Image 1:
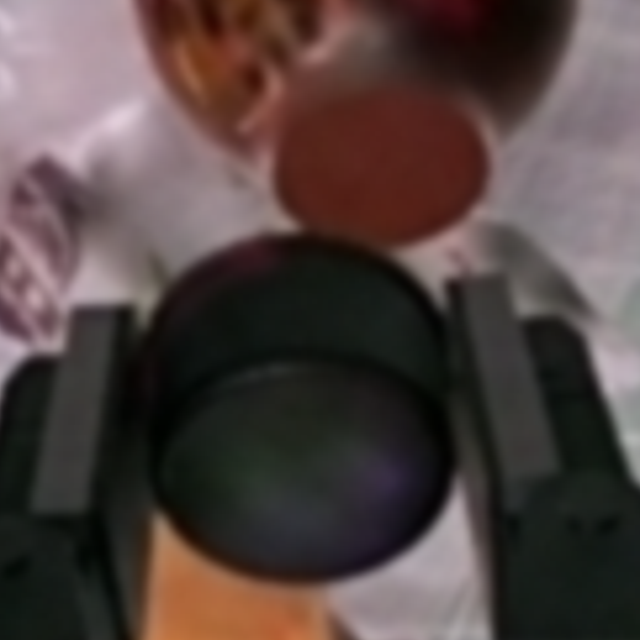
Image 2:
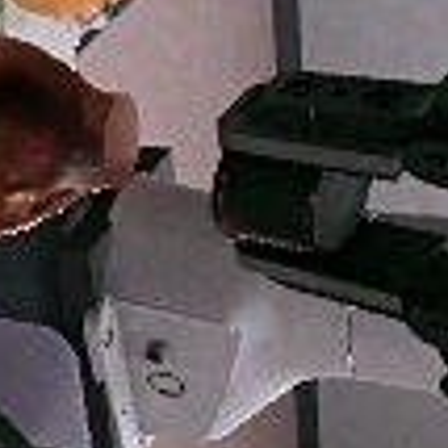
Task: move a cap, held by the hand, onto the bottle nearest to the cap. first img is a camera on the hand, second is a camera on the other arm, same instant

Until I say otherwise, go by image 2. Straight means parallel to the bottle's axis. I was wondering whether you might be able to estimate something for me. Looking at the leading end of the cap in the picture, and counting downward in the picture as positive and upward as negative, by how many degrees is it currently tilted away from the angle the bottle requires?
-8°
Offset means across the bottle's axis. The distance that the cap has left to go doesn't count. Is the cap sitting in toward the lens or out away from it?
out
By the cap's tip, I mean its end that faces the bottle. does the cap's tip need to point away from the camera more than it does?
no
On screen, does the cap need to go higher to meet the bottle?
Yes
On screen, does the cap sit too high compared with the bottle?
No
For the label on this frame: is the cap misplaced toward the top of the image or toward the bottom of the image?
Bottom
